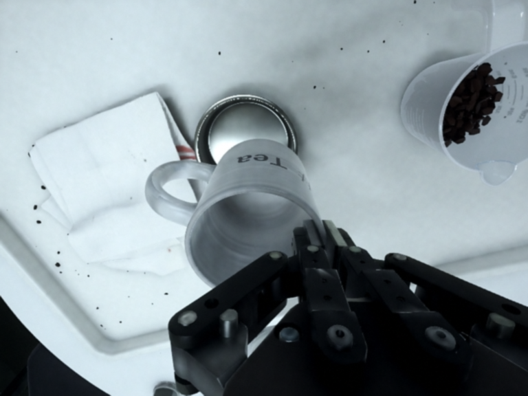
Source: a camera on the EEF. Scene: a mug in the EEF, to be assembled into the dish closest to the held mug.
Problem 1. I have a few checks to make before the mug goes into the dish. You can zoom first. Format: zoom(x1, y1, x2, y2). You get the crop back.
zoom(50, 70, 340, 360)
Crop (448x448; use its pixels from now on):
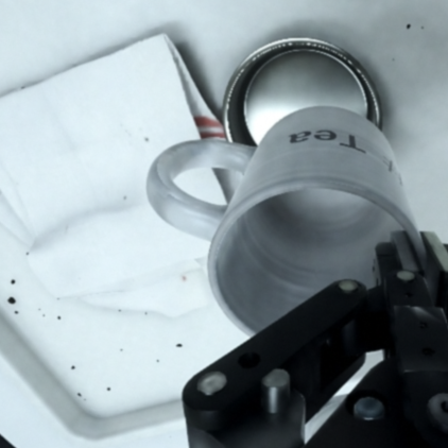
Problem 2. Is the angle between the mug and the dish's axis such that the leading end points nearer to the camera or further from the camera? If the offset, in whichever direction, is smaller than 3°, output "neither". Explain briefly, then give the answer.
If it were straight, the mug would be seen about 22° from end-on
It's seen about 24° from end-on
Its rear end leans 24 - 22 = 2° further from the camera, so its leading end points nearer to the camera
=> neither
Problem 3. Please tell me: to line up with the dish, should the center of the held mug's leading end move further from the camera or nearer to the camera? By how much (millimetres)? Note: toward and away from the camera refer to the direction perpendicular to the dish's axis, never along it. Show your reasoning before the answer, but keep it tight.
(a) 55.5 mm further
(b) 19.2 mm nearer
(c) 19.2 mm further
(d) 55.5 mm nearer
Leading end at [324, 175], dish at [301, 123]
Gap along the axis ≈ 25.9 mm
Pushed straight in, it lands at [326, 160]
Its miss has a component of 29.7 px further from the camera
Scale that way ≈ 1.55 px/mm
Offset = 29.7 / 1.55 = 19.2 mm
=> b
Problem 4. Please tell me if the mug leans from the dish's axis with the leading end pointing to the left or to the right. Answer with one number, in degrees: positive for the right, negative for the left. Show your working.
Leading end at [324, 175]
50 mm back along its center line: [321, 219]
If it were straight, that would be at [319, 214]
The difference has a component of 3.2 px to the right
At about 2.14 px/mm, that's 3.2 / 2.14 = 1.5 mm
Its rear end leans asin(1.5 / 50) = 2° that way, so its leading end points to the left
=> -2
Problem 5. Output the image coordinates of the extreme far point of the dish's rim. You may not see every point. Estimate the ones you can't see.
[287, 189]
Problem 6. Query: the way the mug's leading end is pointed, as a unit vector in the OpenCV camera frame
[0.02, -0.46, 0.89]
